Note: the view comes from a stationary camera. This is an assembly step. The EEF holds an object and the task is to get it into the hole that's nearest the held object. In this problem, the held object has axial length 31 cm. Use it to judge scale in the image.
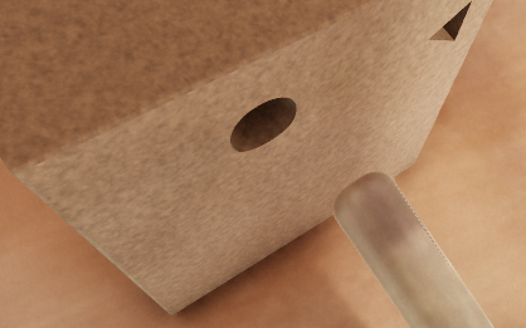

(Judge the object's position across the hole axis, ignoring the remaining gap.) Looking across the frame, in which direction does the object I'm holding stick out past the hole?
To the right.
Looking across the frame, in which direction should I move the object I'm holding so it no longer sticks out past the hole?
To the left.
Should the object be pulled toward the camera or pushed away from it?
pushed
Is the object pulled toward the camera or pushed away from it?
pulled
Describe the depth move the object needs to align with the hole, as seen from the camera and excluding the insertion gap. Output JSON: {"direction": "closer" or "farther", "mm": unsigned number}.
{"direction": "farther", "mm": 4.4}
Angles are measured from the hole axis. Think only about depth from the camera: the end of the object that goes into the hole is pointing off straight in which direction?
Toward the camera
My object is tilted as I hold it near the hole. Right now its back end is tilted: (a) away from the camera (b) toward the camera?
a
